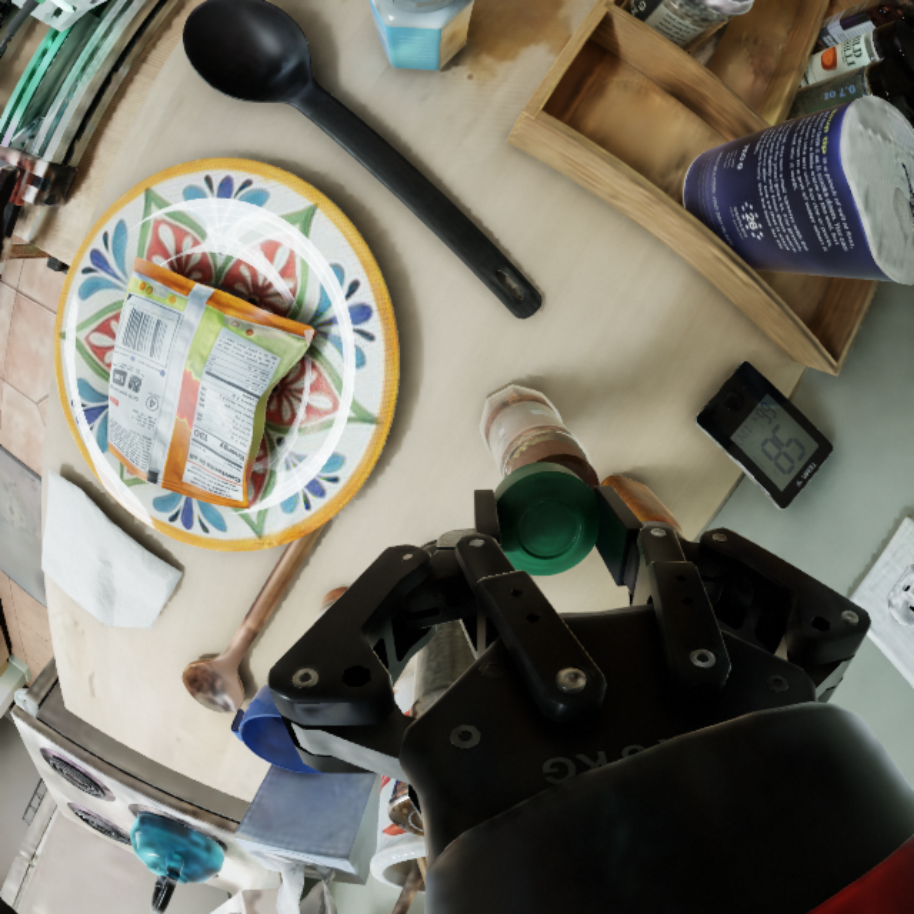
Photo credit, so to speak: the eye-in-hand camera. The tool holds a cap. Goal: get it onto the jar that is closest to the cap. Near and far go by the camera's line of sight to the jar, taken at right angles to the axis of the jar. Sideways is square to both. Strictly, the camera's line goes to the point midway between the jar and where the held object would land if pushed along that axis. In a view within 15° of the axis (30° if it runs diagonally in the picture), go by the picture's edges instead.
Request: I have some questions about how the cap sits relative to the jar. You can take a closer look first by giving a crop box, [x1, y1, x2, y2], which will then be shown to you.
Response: [390, 420, 620, 650]
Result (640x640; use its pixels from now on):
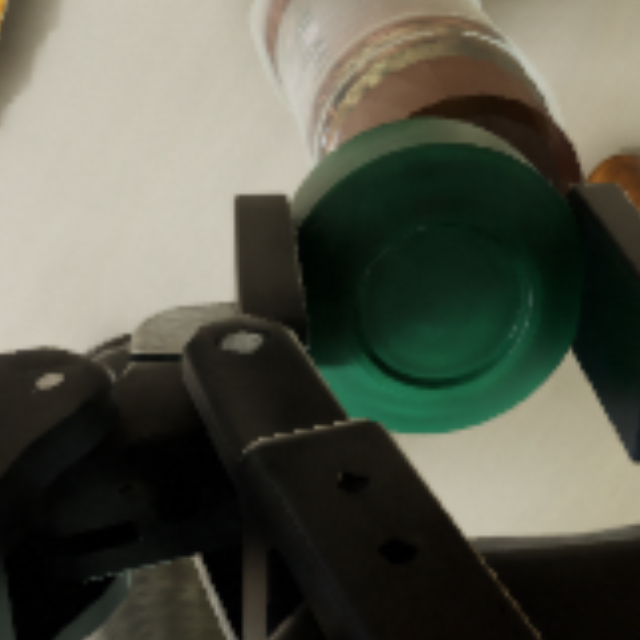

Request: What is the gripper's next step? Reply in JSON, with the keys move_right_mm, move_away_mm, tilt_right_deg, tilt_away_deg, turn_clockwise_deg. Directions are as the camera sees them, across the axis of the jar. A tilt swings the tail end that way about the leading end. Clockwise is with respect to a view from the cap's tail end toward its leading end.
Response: {"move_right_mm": 9.2, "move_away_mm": -0.2, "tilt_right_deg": -1, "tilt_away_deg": 8, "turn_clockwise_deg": 0}
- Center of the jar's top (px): (469, 210)
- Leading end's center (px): (418, 254)
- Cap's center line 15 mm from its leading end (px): (437, 295)
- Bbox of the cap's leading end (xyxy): [276, 116, 555, 381]
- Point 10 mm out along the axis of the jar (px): (487, 243)
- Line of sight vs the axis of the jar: 31 degrees
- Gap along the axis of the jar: 4 mm
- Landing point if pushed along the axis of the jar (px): (412, 241)
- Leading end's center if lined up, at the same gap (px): (476, 223)
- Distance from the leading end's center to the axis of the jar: 9 mm
